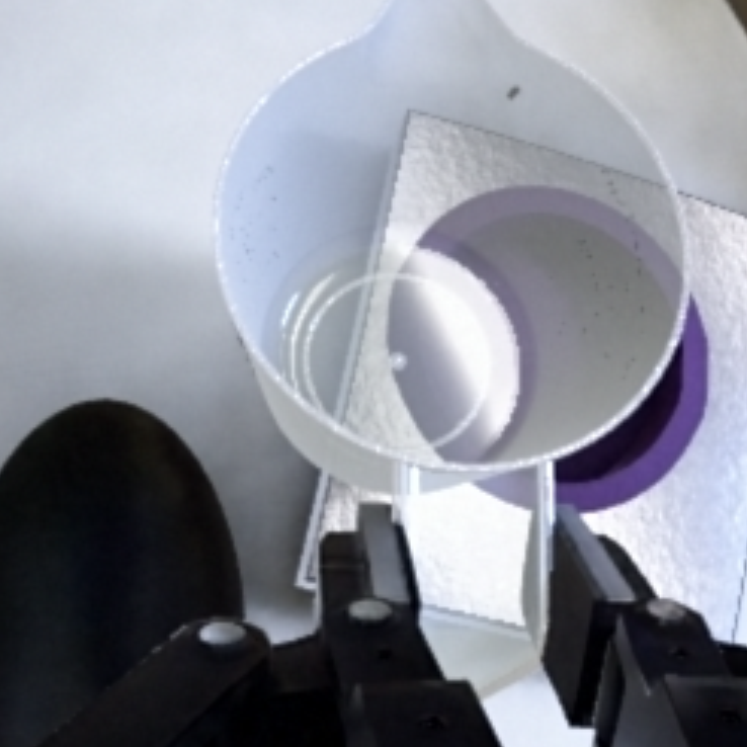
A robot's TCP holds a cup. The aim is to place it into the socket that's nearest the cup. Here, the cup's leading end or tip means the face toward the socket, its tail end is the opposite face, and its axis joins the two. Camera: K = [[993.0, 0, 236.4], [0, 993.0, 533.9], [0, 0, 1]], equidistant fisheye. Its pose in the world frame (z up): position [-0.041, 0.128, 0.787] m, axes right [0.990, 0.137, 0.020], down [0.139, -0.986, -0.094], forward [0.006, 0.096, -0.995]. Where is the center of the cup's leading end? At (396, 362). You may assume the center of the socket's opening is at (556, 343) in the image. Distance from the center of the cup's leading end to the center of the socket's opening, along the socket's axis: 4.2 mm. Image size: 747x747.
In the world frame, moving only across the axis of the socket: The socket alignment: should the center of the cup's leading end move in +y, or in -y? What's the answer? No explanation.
+y

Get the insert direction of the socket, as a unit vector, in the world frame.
[0.00, 0.00, -1.00]

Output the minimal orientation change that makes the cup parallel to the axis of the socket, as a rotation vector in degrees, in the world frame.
[0, 3, 0]

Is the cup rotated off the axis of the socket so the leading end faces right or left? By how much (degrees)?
right, 3°

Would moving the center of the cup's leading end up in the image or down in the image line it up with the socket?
up

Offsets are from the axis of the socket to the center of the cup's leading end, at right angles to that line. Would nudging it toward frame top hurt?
No

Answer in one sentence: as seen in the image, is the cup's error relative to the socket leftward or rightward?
Its error is leftward.

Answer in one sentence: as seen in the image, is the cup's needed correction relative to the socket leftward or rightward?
Its needed correction is rightward.

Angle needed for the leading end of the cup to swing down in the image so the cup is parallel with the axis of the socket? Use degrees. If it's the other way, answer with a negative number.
0

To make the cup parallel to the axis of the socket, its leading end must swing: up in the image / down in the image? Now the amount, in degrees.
0°

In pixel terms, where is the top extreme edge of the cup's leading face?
(392, 245)

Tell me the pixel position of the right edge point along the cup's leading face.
(518, 364)

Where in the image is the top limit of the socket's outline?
(545, 212)

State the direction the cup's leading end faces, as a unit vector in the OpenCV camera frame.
[0.03, 0.10, 0.99]

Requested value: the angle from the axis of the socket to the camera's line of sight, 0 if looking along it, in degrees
26°

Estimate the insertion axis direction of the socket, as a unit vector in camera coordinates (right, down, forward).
[-0.02, 0.09, 1.00]

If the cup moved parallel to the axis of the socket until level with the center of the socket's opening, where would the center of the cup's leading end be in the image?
(393, 366)
